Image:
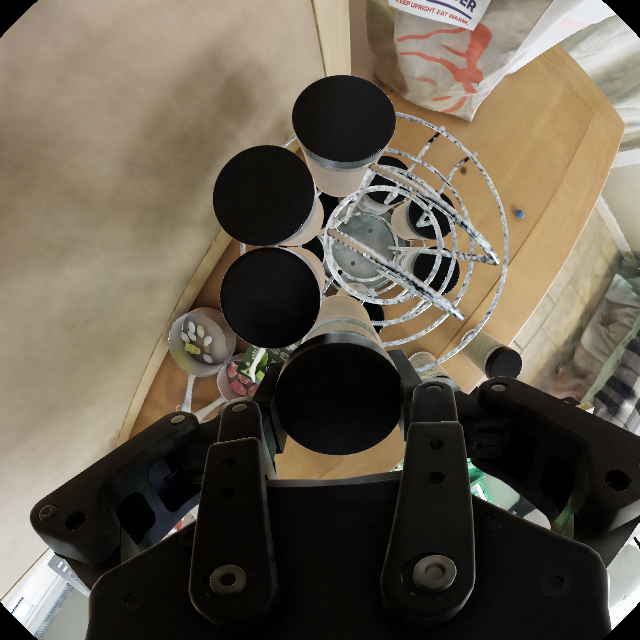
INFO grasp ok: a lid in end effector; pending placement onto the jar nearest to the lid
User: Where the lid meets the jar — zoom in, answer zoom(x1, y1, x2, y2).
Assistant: zoom(230, 200, 480, 450)
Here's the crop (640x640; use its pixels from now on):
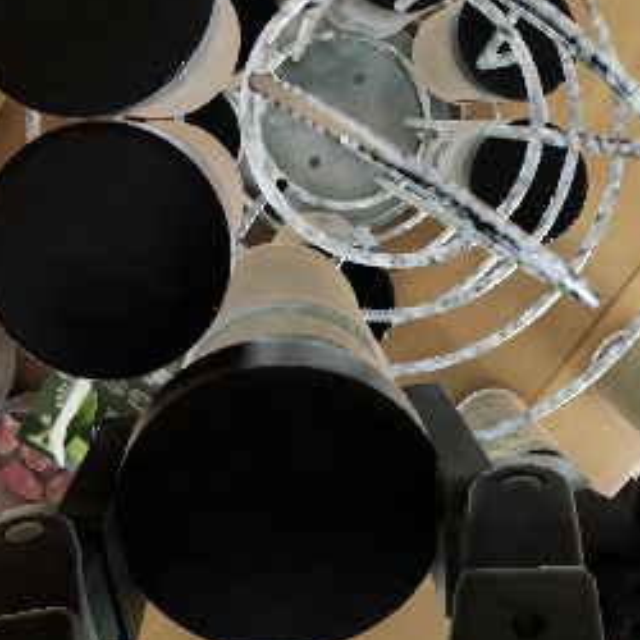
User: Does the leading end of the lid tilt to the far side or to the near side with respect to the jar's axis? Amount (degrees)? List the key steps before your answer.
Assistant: Leading end at (278, 484)
10 mm back along its center line: (280, 519)
If it were straight, that would be at (279, 518)
The difference has a component of 0.3 px to the far side
At about 6.46 px/mm, that's 0.3 / 6.46 = 0.0 mm
Its rear end leans asin(0.0 / 10) = 0° that way
Answer: 0°
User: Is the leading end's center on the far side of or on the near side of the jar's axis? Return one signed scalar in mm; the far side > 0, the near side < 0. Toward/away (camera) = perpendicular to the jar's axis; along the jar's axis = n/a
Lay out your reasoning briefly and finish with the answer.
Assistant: Leading end at (278, 484), jar at (285, 412)
Gap along the axis ≈ 38.2 mm
Pushed straight on, it lands at (276, 392)
Its miss has a component of 19.8 px to the near side
Scale that way ≈ 4.83 px/mm
Offset = 19.8 / 4.83 = 4.1 mm
Answer: -4.1
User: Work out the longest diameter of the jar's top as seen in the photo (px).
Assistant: 224
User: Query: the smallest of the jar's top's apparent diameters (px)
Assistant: 206
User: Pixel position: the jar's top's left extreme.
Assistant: (173, 416)
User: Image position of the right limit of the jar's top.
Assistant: (398, 406)
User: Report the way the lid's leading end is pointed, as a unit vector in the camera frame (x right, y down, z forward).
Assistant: [0.03, -0.24, 0.97]
